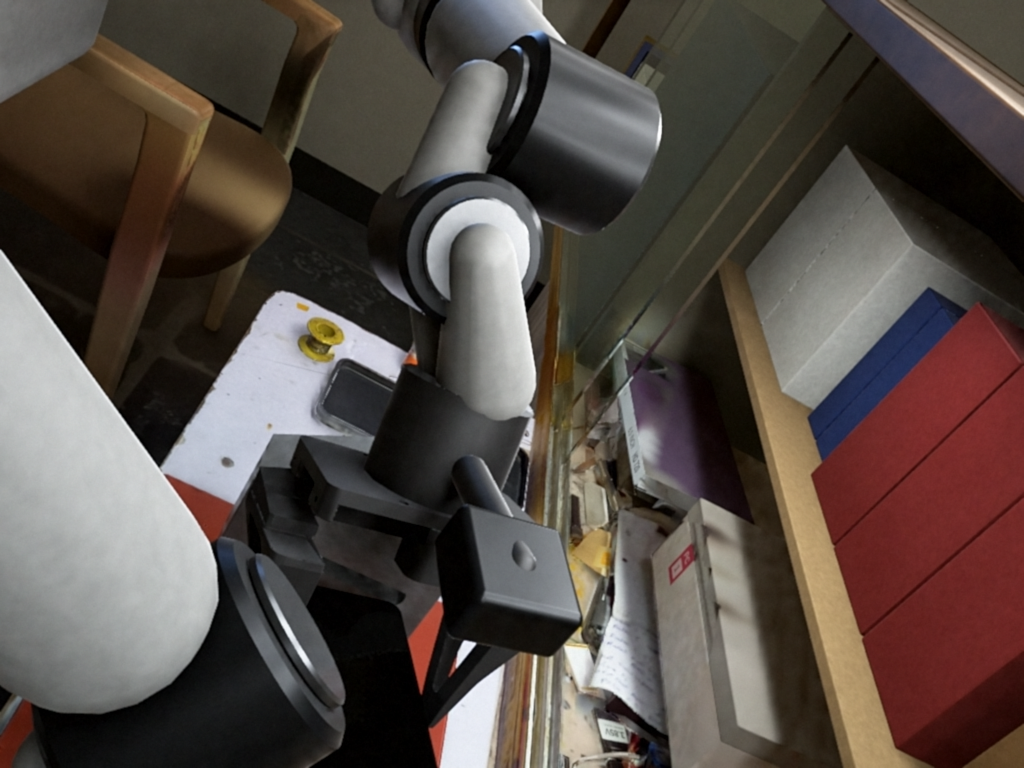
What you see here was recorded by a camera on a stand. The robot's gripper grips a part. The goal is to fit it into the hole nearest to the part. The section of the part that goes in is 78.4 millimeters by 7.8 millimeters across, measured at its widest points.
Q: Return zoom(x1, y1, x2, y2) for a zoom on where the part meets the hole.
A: zoom(90, 428, 430, 768)
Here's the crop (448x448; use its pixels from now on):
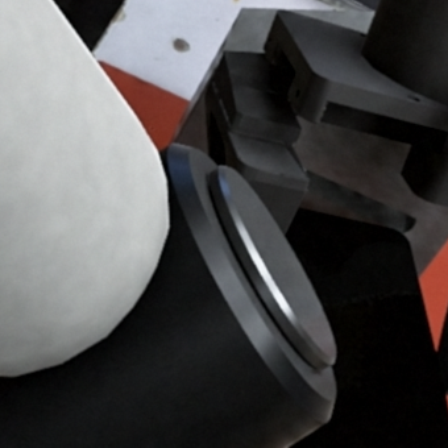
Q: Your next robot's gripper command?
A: Swing the part's tail end 17° left and 6° farther from the camera, pivoting on its leading end. Move the part 0.002 m farther from the camera. Then push it straight in.
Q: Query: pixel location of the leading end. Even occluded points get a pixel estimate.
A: (310, 215)
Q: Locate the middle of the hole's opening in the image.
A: (318, 185)
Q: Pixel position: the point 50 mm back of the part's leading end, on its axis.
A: (325, 318)
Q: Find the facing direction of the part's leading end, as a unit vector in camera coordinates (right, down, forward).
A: [-0.26, -0.51, 0.82]
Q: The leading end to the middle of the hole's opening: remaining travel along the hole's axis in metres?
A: 0.018 m
